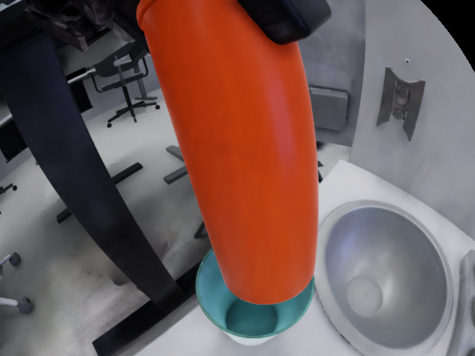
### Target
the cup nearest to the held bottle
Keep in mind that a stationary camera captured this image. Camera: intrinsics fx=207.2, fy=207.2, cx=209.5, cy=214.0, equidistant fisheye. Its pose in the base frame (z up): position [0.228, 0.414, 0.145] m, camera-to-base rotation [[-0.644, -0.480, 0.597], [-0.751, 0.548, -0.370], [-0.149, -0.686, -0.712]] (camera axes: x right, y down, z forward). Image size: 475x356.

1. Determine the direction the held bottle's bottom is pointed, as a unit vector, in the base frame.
[-0.26, 0.07, -0.96]

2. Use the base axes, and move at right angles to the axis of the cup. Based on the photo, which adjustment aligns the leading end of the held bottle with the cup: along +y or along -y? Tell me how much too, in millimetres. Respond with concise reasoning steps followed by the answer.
Move right ≈ -4.4 mm, along [-0.82, -0.58, 0.00]
Move farther from the camera ≈ -2.1 mm, along [0.58, -0.82, 0.00]
y: -4.4 × -0.58 + -2.1 × -0.82 = 4.3 mm
Final answer: 4.3 mm +y

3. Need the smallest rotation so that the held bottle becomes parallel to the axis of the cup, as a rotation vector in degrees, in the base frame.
[-4, -15, 0]

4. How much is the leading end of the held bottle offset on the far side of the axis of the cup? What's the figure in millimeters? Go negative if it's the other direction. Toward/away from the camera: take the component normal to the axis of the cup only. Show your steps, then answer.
Bottom at (268, 266), cup at (255, 278)
Gap along the axis ≈ 7.0 mm
Pushed straight in, it lands at (266, 274)
Its miss has a component of 4.7 px farther from the camera
Scale that way ≈ 2.21 px/mm
Offset = 4.7 / 2.21 = 2.1 mm
Final answer: 2.1

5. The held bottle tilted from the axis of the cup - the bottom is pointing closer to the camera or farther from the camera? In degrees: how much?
12° closer

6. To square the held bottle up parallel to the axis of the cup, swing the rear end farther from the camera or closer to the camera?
Closer

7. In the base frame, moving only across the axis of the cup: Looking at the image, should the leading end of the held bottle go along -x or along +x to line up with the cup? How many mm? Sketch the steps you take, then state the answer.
Move right ≈ -4.4 mm, along [-0.82, -0.58, 0.00]
Move farther from the camera ≈ -2.1 mm, along [0.58, -0.82, 0.00]
x: -4.4 × -0.82 + -2.1 × 0.58 = 2.4 mm
Final answer: 2.4 mm +x
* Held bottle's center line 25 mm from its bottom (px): (260, 210)
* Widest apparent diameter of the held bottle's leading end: 92 px
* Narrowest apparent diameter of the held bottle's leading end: 69 px
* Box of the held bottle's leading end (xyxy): [223, 236, 314, 306]
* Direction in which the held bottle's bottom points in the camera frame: [0.26, 0.82, 0.50]
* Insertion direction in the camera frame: [0.15, 0.69, 0.71]
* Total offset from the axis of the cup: 4.9 mm
